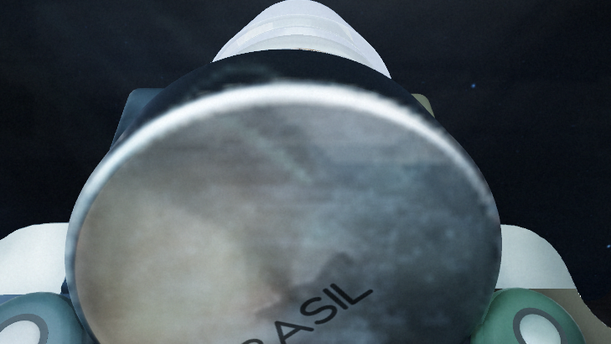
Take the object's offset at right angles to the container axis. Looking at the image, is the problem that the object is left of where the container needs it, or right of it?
It's left of it.
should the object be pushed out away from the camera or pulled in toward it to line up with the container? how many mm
pulled in toward the camera, 1 mm
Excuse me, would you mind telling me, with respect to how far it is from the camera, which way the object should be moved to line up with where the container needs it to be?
Nearer the camera
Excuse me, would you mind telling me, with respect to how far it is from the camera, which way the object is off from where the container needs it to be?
Too far from the camera
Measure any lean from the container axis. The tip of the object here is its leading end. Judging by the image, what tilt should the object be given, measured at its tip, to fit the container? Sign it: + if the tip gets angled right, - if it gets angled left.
3°
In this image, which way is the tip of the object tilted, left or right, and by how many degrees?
Left, 3 degrees
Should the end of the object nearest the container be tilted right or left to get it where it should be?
right
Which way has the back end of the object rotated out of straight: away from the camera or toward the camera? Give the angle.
Away from the camera, 3°
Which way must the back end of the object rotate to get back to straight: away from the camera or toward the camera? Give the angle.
Toward the camera, 3°
